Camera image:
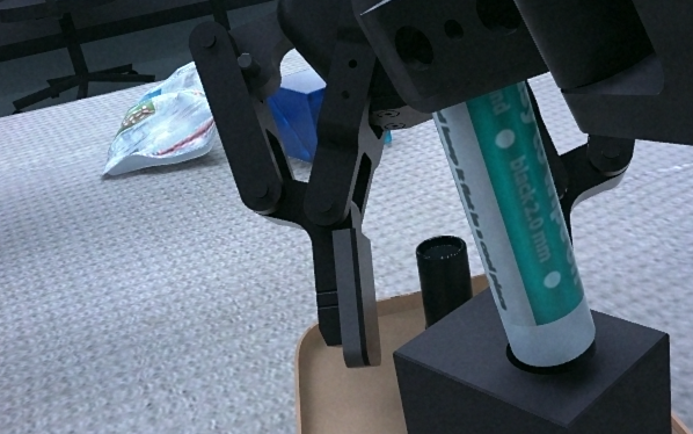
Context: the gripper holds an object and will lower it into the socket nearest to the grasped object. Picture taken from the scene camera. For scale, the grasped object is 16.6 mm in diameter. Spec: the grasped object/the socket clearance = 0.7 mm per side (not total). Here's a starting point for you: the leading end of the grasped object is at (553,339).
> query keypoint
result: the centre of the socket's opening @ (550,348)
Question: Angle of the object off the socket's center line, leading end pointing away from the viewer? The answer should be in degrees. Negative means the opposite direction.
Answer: 4
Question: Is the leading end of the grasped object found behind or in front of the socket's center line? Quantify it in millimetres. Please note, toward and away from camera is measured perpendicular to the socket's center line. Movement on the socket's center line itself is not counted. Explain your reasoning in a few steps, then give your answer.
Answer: Leading end at (553,339), socket at (550,348)
Gap along the axis ≈ 4.9 mm
Pushed straight in, it lands at (555,360)
Its miss has a component of 12.6 px toward the viewer
Scale that way ≈ 2.84 px/mm
Offset = 12.6 / 2.84 = 4.4 mm
Final answer: 4.4 mm in front
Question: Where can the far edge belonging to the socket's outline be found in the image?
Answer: (548,324)
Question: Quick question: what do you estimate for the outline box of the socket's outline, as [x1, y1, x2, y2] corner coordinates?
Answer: [506, 324, 596, 374]
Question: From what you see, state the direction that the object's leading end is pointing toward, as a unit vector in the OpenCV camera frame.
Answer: [0.31, 0.83, 0.46]
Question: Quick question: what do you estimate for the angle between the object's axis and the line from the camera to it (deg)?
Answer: 54
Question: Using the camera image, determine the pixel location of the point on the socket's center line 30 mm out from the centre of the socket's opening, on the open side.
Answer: (537,213)
